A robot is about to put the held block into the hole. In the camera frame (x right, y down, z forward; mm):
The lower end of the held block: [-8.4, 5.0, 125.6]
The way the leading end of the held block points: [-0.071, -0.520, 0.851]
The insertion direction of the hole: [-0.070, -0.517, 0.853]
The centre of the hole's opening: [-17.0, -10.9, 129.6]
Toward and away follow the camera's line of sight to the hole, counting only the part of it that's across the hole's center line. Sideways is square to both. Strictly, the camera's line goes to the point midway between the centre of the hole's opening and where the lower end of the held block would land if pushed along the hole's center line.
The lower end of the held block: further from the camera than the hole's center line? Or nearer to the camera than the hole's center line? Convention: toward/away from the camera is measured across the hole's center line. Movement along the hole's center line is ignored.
Further

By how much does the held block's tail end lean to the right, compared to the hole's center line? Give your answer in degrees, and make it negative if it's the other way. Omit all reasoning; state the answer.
0

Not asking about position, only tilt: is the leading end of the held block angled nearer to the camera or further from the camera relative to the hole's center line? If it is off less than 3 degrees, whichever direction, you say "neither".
neither

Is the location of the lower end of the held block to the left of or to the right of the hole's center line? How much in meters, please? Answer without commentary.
0.009 m right
